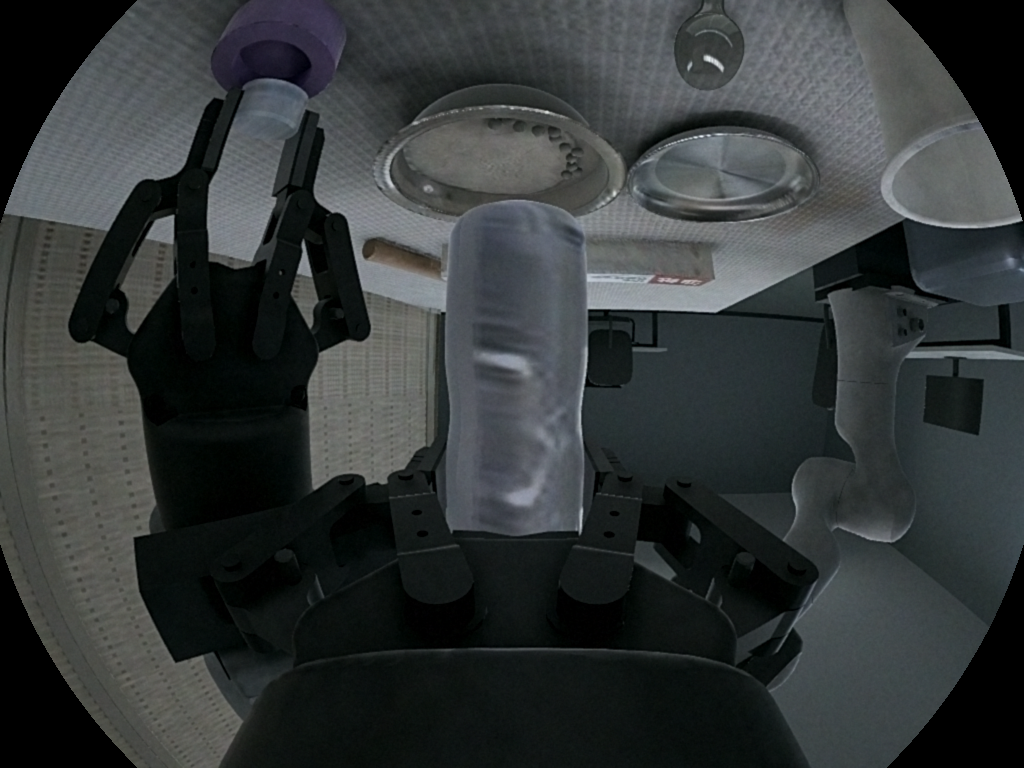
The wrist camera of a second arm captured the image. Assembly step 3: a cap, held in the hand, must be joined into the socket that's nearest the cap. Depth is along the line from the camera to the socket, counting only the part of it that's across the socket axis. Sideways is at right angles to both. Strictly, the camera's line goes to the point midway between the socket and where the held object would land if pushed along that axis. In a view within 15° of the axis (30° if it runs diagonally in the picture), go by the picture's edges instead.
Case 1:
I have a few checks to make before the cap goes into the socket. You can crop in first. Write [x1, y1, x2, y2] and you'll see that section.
[200, 0, 350, 150]
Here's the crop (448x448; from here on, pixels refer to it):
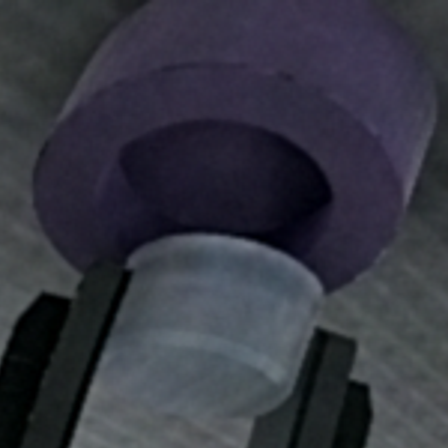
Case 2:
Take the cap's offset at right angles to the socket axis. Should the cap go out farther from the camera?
No
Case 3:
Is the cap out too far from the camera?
Yes
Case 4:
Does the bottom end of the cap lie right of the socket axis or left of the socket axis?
right
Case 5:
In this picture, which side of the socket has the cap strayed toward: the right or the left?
It has strayed toward the right.
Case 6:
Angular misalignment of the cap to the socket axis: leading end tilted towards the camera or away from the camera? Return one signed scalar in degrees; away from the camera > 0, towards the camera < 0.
-12.9
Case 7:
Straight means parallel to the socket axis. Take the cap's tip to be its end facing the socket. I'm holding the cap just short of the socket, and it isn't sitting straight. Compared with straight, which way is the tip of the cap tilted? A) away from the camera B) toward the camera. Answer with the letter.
B
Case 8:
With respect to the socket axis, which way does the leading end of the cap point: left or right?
right
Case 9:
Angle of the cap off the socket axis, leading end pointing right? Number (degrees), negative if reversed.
+1.6
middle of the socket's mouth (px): (212, 205)
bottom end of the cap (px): (224, 284)
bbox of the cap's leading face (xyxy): [126, 234, 323, 328]
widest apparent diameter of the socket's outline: 238 px
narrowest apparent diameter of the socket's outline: 161 px
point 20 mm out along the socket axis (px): (170, 314)
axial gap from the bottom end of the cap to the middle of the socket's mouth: 3.4 mm
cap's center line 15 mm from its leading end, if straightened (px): (197, 364)
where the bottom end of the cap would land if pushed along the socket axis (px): (230, 267)
